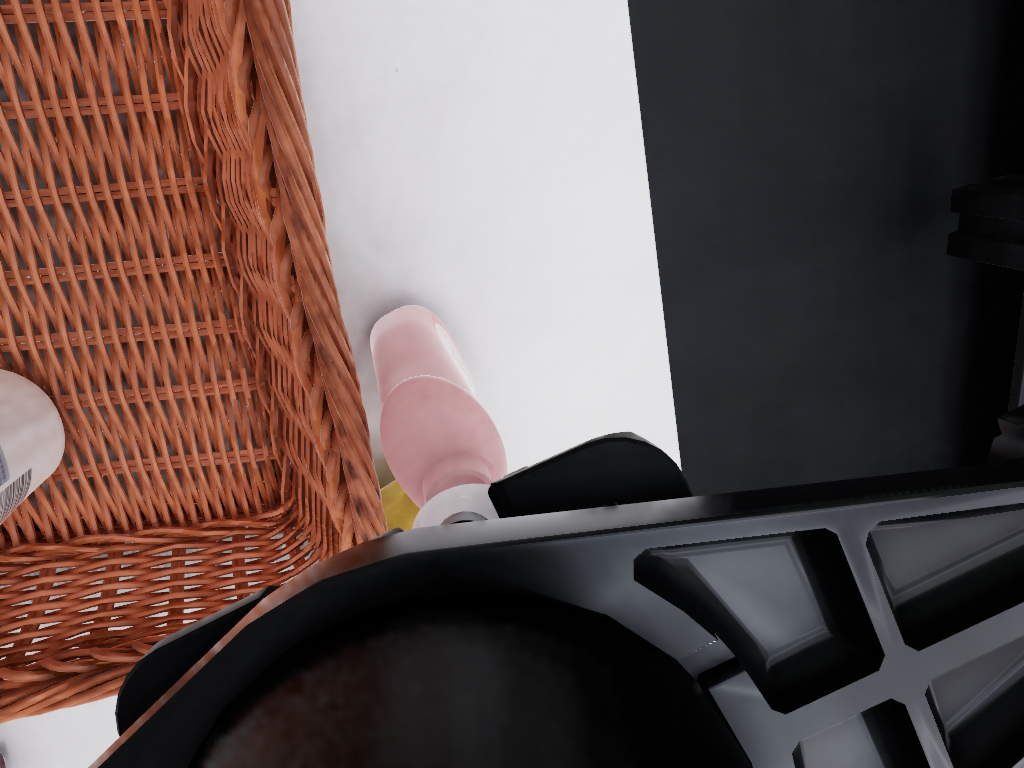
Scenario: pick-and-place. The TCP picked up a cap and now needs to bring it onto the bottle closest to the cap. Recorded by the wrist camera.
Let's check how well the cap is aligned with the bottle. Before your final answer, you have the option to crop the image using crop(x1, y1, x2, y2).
crop(340, 440, 550, 650)
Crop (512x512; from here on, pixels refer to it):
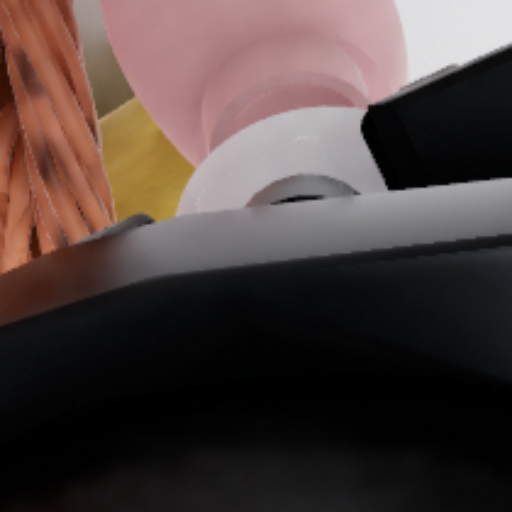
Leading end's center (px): [316, 219]
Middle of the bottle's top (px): [296, 148]
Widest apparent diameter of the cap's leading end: 283 px
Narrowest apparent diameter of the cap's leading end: 222 px
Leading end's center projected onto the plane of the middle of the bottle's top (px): [295, 143]
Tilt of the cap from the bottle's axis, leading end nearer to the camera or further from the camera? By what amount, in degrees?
Nearer, 4 degrees
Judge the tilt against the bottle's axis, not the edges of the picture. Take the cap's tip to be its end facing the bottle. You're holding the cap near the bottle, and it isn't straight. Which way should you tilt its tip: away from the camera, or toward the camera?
away
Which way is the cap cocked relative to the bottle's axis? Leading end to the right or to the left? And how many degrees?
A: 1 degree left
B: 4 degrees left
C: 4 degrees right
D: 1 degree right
C
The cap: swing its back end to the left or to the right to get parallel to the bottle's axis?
Right
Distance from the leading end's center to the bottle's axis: 1 mm
